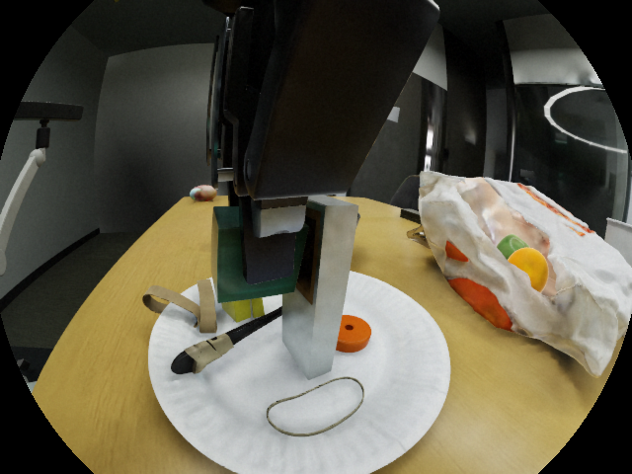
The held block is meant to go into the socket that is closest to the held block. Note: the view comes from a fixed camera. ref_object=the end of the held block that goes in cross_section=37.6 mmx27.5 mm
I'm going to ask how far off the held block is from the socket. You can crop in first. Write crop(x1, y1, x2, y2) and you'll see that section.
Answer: crop(200, 190, 360, 350)
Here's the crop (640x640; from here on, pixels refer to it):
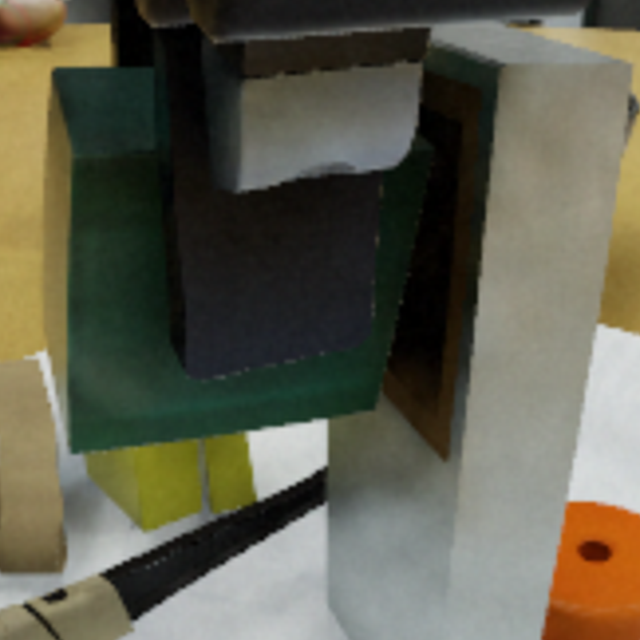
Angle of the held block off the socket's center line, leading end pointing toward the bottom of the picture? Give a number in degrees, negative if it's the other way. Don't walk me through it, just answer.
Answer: 2.7
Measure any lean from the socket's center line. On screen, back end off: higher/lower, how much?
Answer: Higher, 2.7°
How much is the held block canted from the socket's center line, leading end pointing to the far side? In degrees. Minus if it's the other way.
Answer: 3.0
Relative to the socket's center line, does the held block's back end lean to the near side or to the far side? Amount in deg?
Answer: Near side, 3.0°
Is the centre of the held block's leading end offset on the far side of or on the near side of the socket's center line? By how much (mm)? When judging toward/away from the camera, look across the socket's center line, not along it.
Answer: Far side, 3.1 mm
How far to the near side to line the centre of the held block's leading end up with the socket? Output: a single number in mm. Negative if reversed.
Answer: 3.1
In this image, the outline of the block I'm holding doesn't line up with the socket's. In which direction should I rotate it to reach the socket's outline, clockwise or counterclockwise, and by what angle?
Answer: Counterclockwise, 9.5°.
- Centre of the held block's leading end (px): [363, 234]
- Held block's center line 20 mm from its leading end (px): [216, 243]
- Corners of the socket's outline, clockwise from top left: [360, 74], [464, 125], [438, 423], [348, 327]
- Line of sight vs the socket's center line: 64.7°
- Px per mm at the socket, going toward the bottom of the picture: 7.8
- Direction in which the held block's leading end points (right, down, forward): [0.84, -0.03, 0.54]
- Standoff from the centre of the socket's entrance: 3.1 mm
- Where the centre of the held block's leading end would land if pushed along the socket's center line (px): [385, 232]
